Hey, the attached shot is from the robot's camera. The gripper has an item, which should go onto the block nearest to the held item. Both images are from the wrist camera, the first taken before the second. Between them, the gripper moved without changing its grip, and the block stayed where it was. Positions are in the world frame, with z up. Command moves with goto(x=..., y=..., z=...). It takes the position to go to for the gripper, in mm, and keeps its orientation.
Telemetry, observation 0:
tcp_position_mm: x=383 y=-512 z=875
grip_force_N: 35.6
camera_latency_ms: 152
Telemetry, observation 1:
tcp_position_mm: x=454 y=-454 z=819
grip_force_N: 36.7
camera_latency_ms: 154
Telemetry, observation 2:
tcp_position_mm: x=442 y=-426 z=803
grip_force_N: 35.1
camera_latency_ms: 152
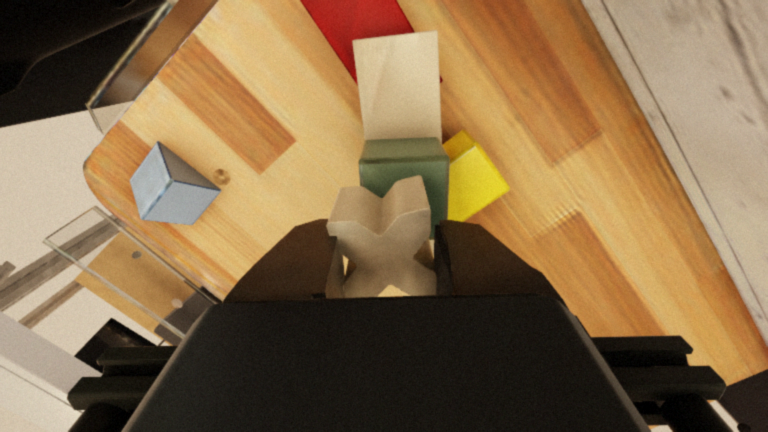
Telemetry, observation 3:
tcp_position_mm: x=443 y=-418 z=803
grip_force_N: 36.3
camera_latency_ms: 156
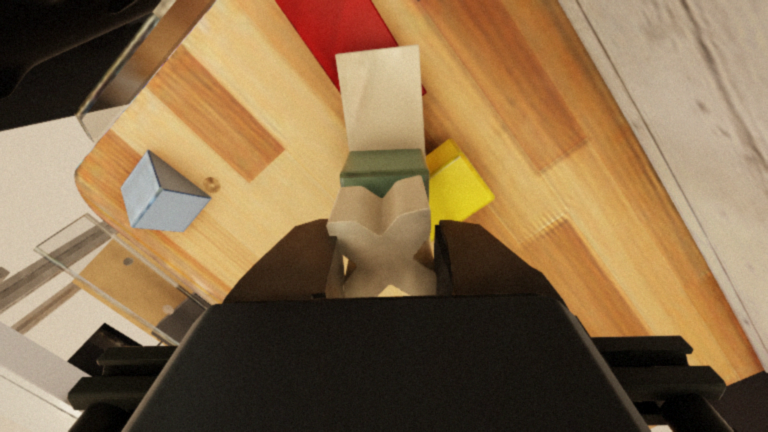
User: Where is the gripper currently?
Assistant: x=443 y=-418 z=803

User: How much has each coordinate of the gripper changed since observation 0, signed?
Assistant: x=60 y=94 z=-72
